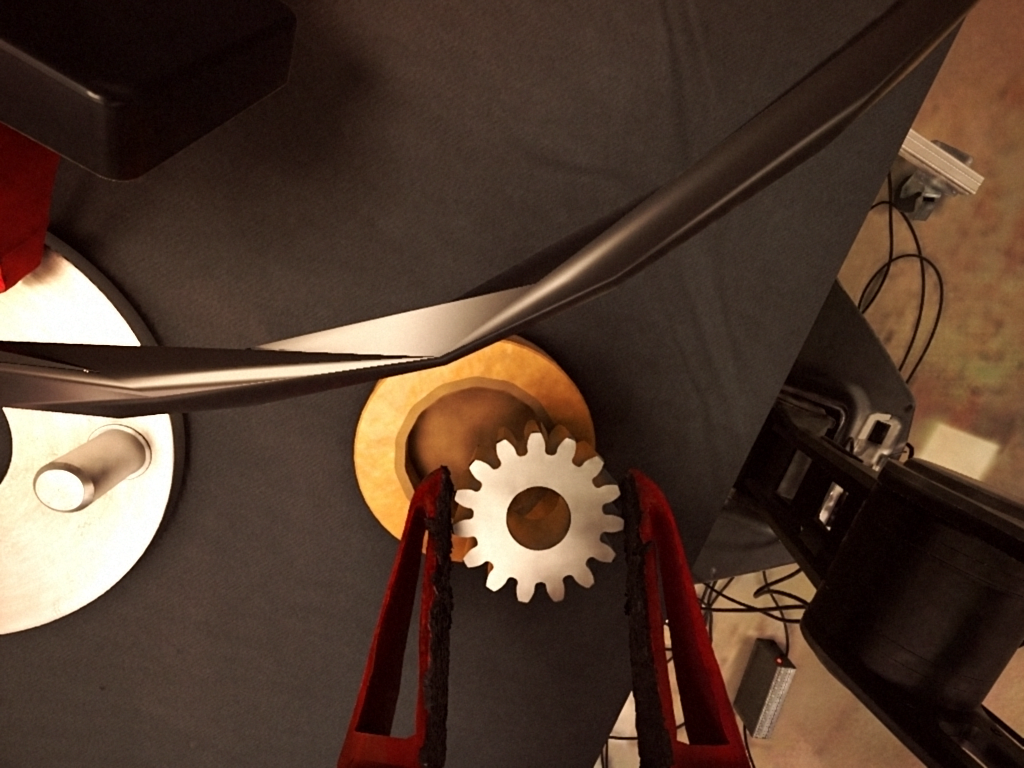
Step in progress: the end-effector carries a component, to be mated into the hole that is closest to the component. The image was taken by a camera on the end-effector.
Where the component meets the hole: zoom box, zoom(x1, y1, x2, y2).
zoom(340, 290, 800, 750)
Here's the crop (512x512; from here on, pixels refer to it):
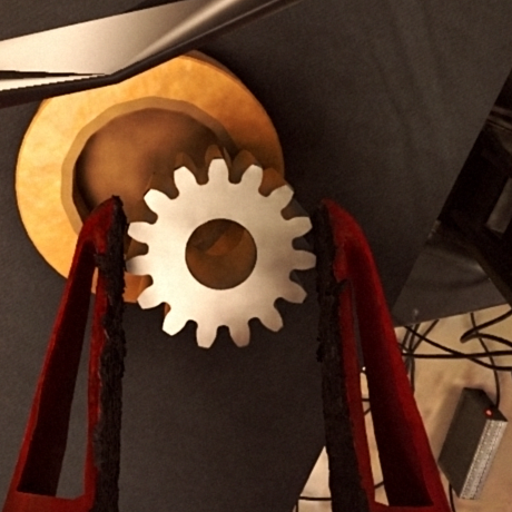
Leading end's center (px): [215, 226]
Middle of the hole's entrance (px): [153, 185]
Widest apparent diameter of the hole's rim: 162 px
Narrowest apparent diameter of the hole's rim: 149 px
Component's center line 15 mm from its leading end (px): [218, 241]
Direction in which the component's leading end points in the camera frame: [-0.01, -0.04, 1.00]
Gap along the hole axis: 1.01 cm
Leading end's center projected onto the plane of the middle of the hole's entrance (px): [209, 209]
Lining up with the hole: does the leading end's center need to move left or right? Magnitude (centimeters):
1.34 cm left
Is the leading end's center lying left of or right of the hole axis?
Right
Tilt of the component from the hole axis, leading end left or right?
Right
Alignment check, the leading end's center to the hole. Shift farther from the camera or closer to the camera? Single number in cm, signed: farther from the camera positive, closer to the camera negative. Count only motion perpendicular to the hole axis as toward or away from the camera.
-1.08
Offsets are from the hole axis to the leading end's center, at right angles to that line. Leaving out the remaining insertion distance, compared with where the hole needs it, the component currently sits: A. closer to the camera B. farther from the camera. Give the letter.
B
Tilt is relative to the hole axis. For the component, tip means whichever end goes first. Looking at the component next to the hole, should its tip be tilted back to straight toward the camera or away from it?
Its tip should be tilted back toward the camera.
